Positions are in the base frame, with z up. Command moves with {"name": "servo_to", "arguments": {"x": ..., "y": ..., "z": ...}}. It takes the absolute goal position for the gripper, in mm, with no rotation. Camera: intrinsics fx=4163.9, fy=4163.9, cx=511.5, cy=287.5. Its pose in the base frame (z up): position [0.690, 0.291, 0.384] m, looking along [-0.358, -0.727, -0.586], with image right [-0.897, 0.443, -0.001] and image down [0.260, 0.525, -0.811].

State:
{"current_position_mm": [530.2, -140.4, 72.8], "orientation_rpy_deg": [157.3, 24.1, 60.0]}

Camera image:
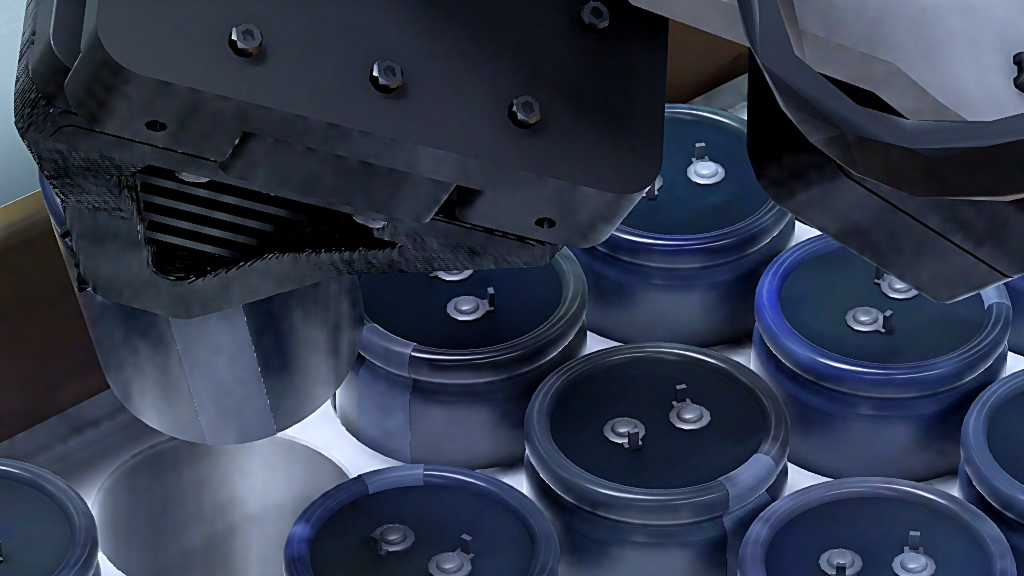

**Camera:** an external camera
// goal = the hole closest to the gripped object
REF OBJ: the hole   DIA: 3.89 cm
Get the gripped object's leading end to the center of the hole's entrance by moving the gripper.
{"name": "servo_to", "arguments": {"x": 531.8, "y": -141.8, "z": 39.1}}
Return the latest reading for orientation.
[157.3, 24.1, 60.0]
